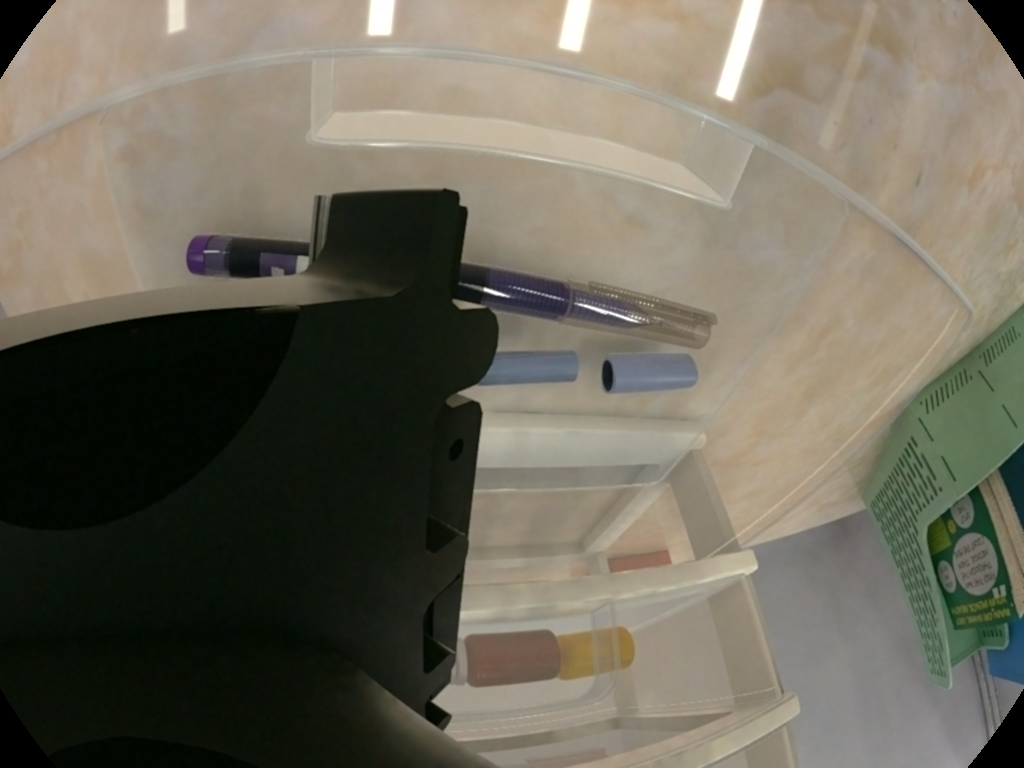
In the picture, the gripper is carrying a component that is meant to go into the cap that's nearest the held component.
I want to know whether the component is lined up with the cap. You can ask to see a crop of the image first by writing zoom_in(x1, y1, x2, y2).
zoom_in(470, 270, 660, 460)
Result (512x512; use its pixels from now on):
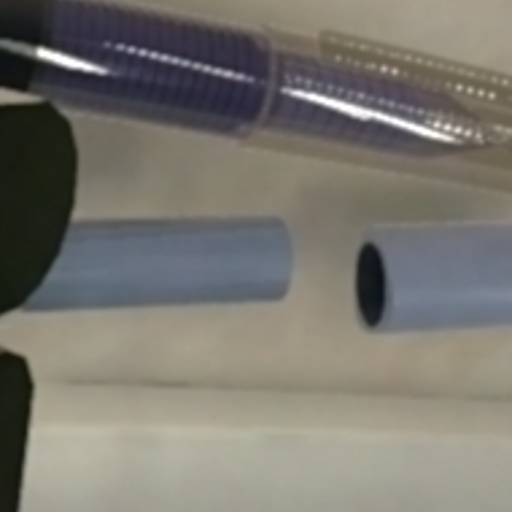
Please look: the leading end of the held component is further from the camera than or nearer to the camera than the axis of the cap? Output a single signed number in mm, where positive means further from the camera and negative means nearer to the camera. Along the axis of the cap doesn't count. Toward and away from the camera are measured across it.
-7.9
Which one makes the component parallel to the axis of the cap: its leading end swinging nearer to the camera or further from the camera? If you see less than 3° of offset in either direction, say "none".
nearer
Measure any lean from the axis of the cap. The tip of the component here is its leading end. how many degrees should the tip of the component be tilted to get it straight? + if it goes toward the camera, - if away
+7.3°
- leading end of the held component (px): x=275, y=258
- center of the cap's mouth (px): x=370, y=284
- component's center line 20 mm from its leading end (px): x=89, y=264
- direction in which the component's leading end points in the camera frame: [0.97, -0.04, 0.25]
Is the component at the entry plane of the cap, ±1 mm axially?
no
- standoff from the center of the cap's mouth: 13.5 mm
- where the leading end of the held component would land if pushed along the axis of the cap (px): x=394, y=253
